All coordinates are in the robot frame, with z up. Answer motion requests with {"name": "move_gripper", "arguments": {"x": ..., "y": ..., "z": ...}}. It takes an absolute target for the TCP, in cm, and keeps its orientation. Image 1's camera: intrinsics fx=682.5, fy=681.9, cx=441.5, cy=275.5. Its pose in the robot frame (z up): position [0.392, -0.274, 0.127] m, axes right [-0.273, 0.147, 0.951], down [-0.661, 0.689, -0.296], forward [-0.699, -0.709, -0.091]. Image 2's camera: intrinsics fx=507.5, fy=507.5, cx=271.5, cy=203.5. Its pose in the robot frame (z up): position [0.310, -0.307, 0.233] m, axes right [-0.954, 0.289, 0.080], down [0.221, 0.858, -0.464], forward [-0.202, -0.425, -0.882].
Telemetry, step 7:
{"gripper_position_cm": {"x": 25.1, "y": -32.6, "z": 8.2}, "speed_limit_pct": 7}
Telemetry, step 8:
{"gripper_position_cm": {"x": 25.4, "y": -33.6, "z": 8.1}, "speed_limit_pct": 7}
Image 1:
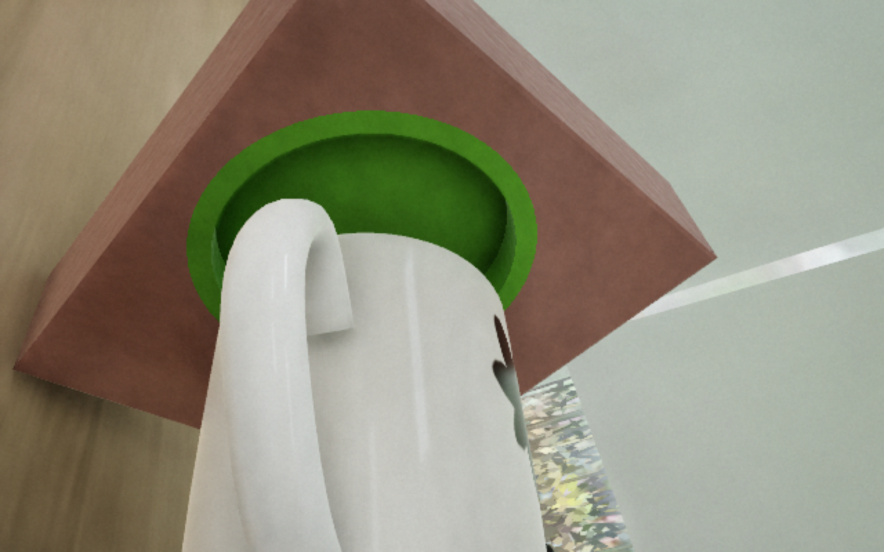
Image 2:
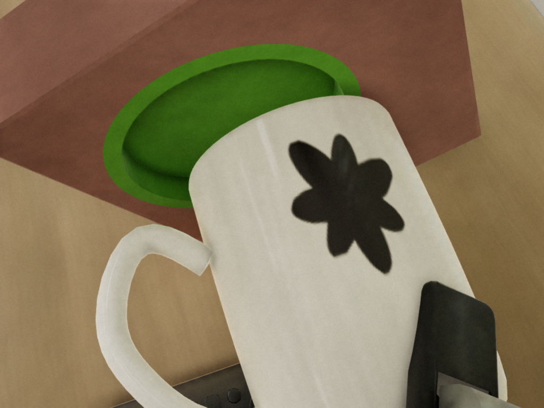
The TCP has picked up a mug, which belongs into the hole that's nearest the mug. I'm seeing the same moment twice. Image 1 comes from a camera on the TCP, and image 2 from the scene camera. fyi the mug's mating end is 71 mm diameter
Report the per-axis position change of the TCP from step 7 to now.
{"x": 0.3, "y": -1.0, "z": -0.1}
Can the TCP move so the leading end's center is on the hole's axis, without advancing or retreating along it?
{"name": "move_gripper", "arguments": {"x": 27.1, "y": -33.6, "z": 8.8}}
